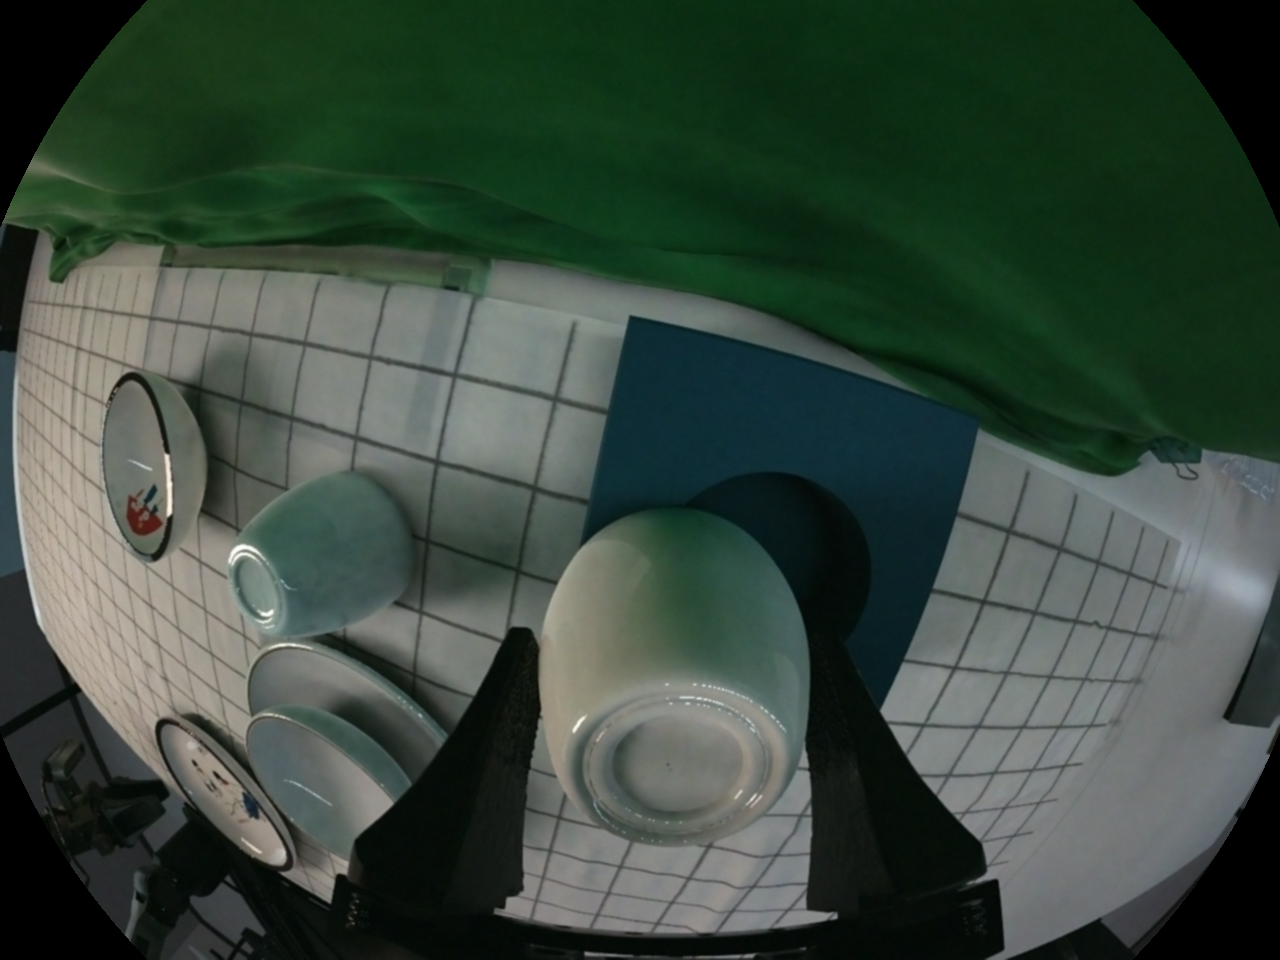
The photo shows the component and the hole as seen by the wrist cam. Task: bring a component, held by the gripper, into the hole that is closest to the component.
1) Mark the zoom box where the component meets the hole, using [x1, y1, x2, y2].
[350, 320, 930, 900]
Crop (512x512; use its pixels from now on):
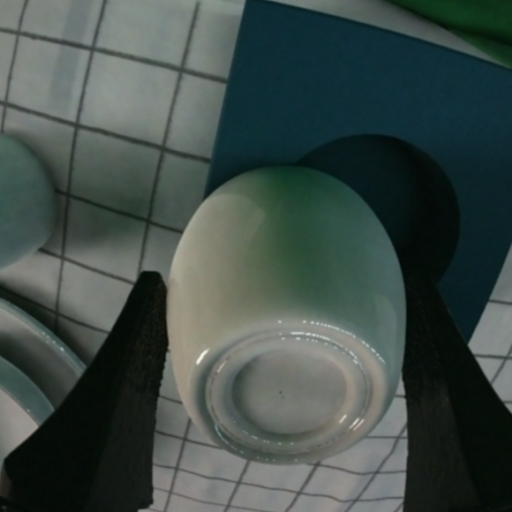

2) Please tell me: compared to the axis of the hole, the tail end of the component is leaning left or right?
right

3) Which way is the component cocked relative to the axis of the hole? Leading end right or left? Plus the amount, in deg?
left, 2°

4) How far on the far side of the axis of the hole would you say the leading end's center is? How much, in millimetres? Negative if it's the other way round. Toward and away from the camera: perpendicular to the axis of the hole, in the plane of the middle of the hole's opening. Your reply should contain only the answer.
2

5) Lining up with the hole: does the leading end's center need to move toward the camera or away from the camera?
toward

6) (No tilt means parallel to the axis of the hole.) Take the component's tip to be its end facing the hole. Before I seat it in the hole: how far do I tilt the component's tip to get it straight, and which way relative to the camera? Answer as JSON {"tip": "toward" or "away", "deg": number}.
{"tip": "toward", "deg": 4}

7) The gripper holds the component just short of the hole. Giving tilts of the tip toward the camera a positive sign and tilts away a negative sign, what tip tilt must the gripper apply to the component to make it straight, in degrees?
+4°

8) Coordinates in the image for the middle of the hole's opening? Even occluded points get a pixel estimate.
(363, 238)

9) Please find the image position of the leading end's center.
(282, 268)

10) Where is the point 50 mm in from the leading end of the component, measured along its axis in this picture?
(286, 338)

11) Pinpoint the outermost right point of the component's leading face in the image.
(383, 241)

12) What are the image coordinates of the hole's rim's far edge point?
(379, 322)

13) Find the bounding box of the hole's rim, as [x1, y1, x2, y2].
[259, 133, 459, 325]

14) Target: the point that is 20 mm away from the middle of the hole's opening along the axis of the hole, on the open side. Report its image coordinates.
(375, 261)

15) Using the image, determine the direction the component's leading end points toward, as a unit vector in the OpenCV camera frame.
[0.04, -0.07, 1.00]

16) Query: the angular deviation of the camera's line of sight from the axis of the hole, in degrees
25°

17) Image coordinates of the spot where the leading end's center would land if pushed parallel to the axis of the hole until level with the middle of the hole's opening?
(282, 264)

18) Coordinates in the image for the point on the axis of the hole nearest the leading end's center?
(365, 241)
